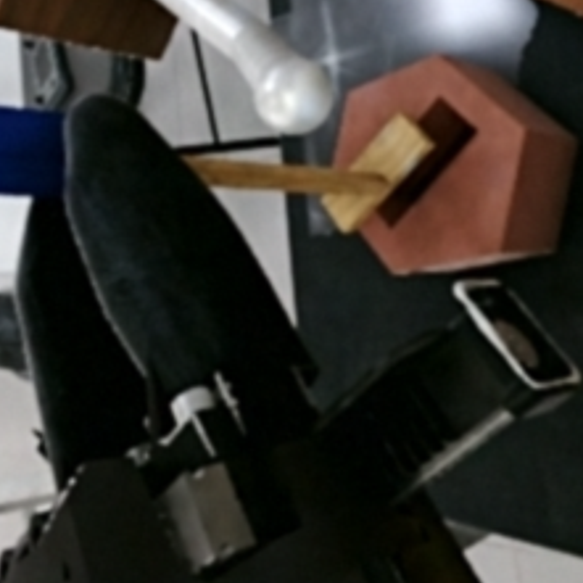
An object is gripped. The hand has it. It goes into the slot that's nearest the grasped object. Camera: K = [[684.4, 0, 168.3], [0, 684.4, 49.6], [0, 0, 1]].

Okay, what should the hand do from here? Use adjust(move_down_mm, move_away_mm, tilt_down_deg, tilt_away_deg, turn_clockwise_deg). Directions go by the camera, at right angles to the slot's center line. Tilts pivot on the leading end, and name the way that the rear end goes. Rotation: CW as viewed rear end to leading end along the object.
adjust(-5.2, -1.5, 0, 0, -3)
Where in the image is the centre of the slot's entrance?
(415, 163)
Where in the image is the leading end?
(379, 174)
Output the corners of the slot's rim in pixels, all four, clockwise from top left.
(439, 95), (478, 131), (391, 229), (359, 191)
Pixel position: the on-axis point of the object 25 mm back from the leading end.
(333, 170)
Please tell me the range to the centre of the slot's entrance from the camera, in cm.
26.4 cm
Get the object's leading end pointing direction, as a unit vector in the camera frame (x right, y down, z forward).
[0.77, 0.16, 0.61]
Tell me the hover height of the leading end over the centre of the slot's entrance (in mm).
19.1
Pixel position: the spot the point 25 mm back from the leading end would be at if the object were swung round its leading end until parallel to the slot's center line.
(333, 169)
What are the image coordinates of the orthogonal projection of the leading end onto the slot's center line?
(384, 159)
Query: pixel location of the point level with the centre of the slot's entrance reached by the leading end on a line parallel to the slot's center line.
(410, 177)
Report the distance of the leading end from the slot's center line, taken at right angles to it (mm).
5.4
